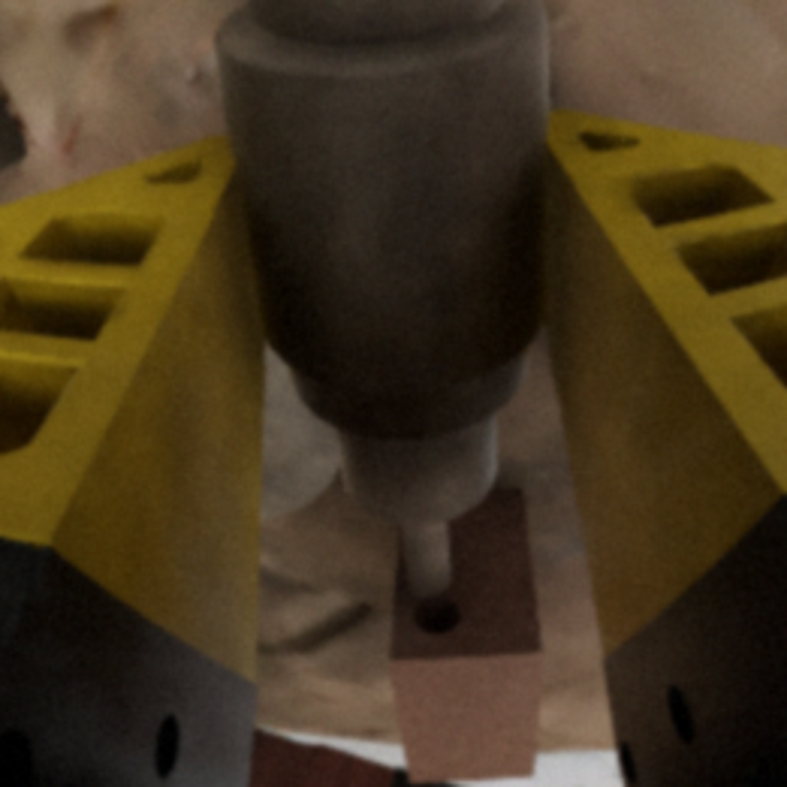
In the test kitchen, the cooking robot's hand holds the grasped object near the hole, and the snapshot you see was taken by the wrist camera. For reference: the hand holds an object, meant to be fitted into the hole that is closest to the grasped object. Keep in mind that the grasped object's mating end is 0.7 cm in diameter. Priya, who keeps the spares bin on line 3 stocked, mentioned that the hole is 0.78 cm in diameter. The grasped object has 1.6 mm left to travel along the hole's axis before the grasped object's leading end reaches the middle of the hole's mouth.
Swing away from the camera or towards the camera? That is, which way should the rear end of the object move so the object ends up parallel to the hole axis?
away
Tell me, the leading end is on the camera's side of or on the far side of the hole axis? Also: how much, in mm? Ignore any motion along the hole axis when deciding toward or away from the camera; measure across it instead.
far side, 6.6 mm
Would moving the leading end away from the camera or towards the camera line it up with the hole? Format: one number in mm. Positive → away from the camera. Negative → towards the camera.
-6.6
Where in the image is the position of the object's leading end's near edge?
[431, 599]
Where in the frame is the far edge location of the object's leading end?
[428, 568]
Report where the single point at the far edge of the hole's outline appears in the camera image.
[435, 599]
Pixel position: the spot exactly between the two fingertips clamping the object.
[392, 160]
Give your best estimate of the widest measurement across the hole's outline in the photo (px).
48 px
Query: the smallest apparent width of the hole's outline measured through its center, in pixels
34 px
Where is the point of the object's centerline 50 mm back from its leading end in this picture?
[412, 392]
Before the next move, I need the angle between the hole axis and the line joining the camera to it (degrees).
35.6 degrees
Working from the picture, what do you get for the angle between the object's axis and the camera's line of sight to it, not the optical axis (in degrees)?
32.8 degrees
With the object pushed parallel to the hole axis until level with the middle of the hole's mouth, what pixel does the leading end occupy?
[430, 588]
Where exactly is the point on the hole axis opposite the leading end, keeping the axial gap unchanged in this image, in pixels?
[436, 611]
